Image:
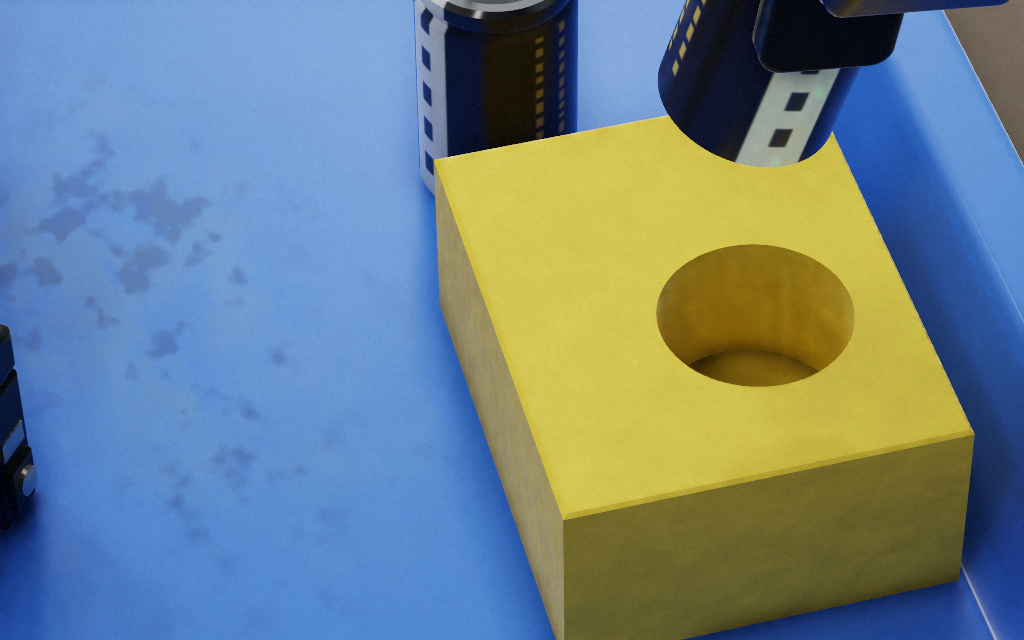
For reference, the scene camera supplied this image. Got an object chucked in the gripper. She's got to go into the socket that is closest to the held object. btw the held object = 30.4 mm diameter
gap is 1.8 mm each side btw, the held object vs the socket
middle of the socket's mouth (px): x=755, y=314
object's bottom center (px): x=744, y=100
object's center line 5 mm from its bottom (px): x=753, y=80
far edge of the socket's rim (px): x=758, y=244
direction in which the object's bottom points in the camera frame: [-0.24, 0.61, 0.76]
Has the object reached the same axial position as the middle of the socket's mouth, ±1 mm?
no
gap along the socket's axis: 40 mm
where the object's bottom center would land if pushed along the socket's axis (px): x=738, y=272
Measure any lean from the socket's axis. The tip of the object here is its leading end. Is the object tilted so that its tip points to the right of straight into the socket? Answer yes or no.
no
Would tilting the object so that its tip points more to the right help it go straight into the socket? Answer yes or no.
yes
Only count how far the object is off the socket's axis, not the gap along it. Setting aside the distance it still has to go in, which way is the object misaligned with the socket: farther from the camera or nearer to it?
Farther
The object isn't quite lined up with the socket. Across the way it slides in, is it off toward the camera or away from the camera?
away
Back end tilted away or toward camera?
toward
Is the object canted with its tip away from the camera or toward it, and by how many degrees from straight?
Tip away from the camera, 4°
